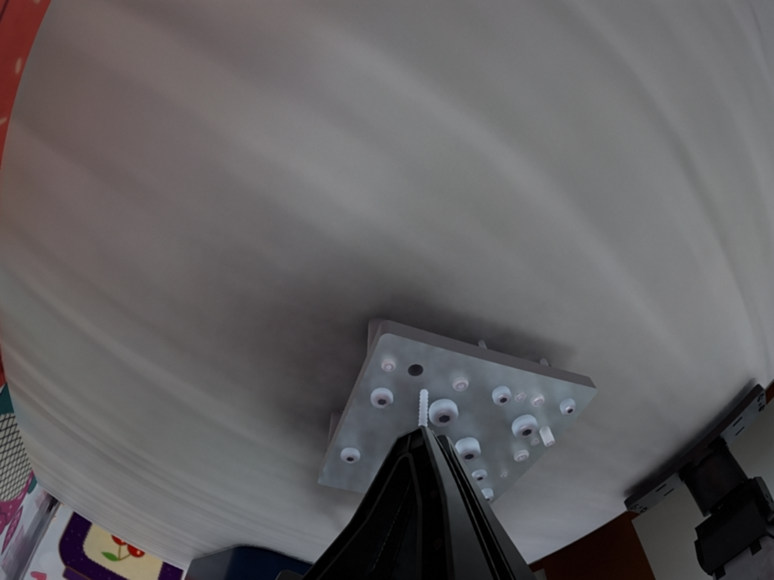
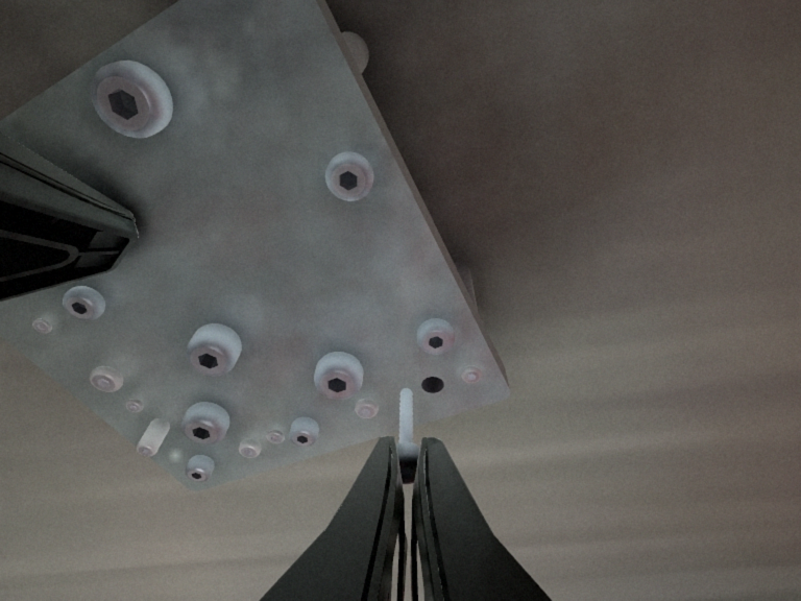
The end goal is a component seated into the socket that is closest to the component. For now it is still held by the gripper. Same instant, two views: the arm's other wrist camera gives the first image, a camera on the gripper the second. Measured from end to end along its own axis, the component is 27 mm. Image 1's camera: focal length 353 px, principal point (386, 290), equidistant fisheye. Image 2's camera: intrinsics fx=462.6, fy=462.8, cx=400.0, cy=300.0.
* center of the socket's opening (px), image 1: (415, 370)
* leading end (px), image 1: (424, 391)
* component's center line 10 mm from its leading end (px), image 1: (423, 411)
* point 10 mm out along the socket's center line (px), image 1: (417, 387)
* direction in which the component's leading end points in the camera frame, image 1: [0.10, -0.55, 0.83]
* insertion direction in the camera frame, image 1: [-0.02, -0.47, 0.88]
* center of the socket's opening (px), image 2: (432, 384)
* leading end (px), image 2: (406, 392)
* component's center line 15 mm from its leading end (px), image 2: (406, 431)
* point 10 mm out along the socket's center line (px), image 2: (433, 412)
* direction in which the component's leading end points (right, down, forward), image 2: [0.01, -0.43, 0.90]
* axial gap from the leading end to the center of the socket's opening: 5 mm
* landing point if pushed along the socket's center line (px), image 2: (406, 378)
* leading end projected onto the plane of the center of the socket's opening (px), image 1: (422, 382)

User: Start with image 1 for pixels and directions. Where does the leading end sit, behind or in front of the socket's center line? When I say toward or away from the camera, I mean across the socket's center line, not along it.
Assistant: behind

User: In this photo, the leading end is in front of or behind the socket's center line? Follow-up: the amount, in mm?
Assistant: behind, 7 mm

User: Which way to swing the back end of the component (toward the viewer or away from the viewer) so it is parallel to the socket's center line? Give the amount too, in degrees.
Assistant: toward, 4 degrees

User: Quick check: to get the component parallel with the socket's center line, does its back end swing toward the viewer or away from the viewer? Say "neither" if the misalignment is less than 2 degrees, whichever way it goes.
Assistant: toward

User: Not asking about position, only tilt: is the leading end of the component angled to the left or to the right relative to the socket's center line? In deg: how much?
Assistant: right, 7 degrees
